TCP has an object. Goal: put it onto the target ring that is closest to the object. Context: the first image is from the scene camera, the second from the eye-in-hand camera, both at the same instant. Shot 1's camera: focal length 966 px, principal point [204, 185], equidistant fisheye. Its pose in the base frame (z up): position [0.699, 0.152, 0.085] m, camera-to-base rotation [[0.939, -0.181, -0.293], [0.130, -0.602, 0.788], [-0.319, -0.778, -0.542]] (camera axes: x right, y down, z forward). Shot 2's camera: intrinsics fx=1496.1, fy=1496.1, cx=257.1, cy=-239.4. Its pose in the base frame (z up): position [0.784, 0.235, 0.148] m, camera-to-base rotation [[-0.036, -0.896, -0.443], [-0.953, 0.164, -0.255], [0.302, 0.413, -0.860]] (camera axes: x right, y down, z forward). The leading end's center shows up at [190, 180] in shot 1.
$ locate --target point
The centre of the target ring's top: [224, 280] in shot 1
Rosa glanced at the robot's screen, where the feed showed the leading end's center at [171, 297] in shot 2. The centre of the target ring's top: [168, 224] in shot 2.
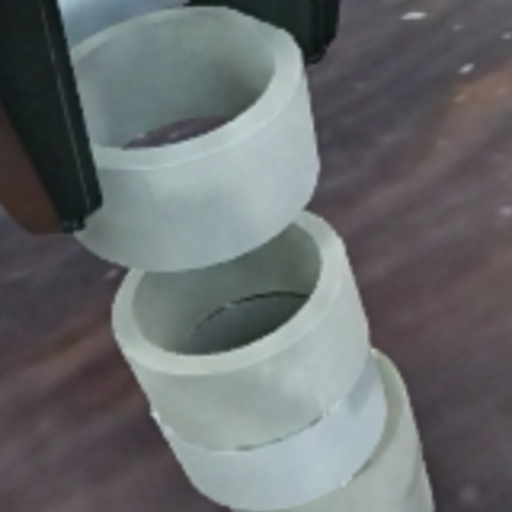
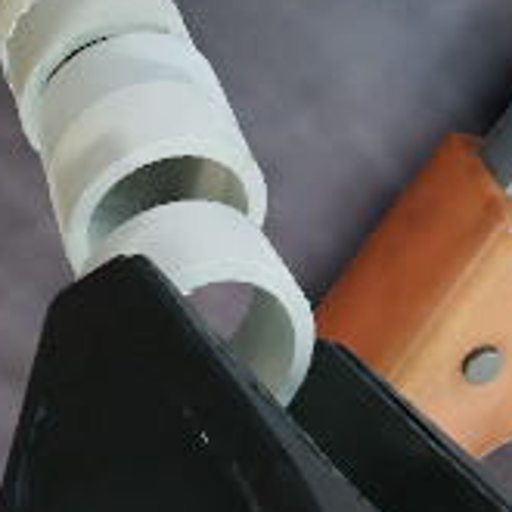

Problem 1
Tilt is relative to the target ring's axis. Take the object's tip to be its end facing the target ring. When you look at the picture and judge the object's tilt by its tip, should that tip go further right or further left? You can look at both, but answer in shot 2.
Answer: The tip should go further right.
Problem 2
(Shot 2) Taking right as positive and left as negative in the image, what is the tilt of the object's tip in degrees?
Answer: -5.7°
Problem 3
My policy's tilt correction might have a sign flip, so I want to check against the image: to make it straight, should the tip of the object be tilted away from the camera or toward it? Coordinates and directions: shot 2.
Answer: The tip should be tilted toward the camera.
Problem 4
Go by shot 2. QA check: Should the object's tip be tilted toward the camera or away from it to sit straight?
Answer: The tip should be tilted 7.3° toward the camera.
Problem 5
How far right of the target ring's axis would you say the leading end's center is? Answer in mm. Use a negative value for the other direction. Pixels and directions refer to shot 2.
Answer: -2
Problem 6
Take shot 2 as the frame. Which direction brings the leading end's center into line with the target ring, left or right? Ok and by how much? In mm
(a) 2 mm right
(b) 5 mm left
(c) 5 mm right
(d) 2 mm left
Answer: a
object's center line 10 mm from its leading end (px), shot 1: [164, 80]
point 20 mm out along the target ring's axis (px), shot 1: [142, 86]
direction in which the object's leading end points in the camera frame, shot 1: [0.19, 0.75, 0.63]
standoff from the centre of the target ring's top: 9 mm
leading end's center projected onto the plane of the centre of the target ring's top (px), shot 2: [148, 230]
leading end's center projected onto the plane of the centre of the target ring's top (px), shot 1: [226, 264]
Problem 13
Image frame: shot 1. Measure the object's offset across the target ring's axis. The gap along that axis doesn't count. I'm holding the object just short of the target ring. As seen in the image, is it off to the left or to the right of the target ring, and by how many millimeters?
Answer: To the right, 1 mm
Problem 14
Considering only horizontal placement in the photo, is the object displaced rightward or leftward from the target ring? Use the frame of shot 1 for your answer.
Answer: It's displaced rightward.
